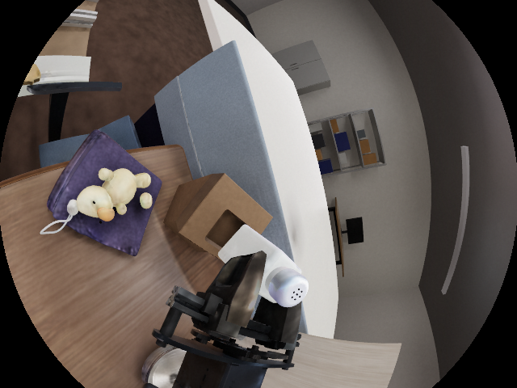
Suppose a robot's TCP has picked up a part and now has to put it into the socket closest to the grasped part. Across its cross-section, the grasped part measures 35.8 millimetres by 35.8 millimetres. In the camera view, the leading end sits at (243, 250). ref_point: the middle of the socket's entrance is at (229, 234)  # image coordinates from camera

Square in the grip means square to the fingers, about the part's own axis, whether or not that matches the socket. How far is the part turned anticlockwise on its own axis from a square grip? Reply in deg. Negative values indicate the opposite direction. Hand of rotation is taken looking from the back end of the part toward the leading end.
-5
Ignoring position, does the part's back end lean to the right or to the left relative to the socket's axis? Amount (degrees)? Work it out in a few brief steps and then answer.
Leading end at (243, 250)
50 mm back along its center line: (272, 275)
If it were straight, that would be at (276, 276)
The difference has a component of 3.4 px to the left
At about 1.36 px/mm, that's 3.4 / 1.36 = 2.5 mm
Its back end leans asin(2.5 / 50) = 3° that way, so its leading end points to the right
Answer: 3° left
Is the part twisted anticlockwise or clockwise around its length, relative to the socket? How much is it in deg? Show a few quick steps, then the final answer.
Across its leading end, its midline runs from (230, 264) to (256, 235)
Matched to the socket, that would run from (232, 265) to (255, 234)
So it's rolled about 6° clockwise
Answer: 6° clockwise
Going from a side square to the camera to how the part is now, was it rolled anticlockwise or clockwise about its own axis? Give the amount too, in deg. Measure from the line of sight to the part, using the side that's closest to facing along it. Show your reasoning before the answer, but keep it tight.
Across its leading end, its midline runs from (230, 264) to (256, 235)
Square to the camera, that would run from (230, 264) to (257, 235)
So it's rolled about 1° anticlockwise
Answer: 1° anticlockwise
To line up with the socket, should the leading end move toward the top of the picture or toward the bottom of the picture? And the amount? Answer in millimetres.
6.2 mm up
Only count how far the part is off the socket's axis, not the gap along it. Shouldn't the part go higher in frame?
Yes
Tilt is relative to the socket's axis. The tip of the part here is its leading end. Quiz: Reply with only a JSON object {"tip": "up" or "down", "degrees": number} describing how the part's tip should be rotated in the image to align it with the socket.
{"tip": "up", "degrees": 2}
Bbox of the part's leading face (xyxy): [216, 222, 268, 274]
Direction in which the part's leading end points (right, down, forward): [-0.44, -0.06, 0.90]
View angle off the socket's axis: 27°
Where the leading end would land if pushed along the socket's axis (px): (231, 239)
